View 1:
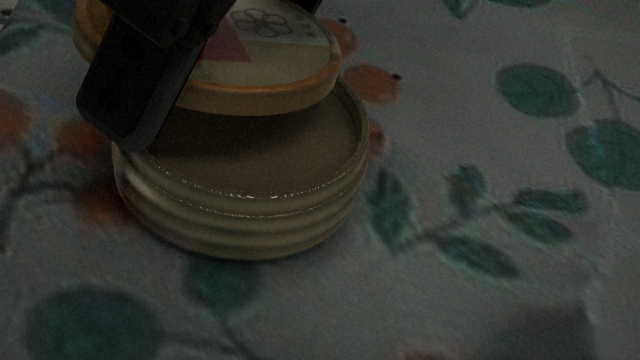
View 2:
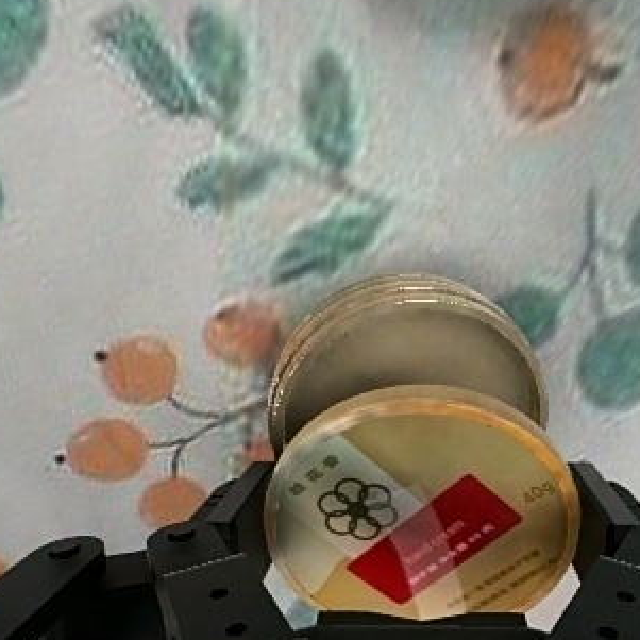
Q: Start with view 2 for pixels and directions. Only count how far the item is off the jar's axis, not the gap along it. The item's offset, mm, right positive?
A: -5.2 mm
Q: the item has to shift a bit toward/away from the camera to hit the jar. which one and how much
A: toward, 14.6 mm
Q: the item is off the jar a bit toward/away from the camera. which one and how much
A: away, 14.6 mm
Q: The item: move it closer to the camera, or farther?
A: Closer
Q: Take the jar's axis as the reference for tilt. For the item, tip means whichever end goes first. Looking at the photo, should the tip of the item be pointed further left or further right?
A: It should be pointed further left.
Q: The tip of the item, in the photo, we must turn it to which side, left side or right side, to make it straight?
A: left
